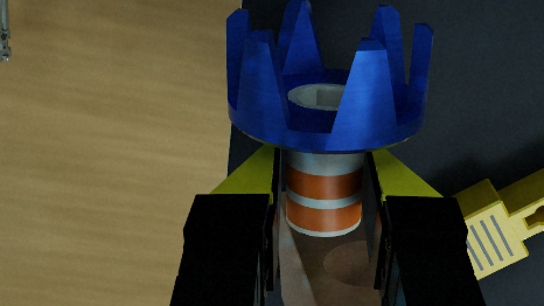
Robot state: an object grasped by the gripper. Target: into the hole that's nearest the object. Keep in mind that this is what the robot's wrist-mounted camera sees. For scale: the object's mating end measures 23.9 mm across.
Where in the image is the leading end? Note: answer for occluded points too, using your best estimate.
x=323, y=217

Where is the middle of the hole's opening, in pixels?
x=366, y=262

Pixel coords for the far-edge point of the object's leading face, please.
x=324, y=200

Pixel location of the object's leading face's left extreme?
x=286, y=216

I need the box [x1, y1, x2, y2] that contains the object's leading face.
[286, 200, 360, 237]

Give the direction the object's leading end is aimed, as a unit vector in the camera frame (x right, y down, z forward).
[-0.05, 0.90, 0.43]

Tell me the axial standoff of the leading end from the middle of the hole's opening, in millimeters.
15.9

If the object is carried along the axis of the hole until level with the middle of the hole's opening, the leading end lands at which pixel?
x=324, y=260

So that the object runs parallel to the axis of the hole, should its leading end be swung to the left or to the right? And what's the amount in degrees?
3.1° right

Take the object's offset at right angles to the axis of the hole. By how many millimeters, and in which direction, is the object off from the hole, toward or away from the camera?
1.5 mm away from the camera

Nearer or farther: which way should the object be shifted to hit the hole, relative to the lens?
Nearer
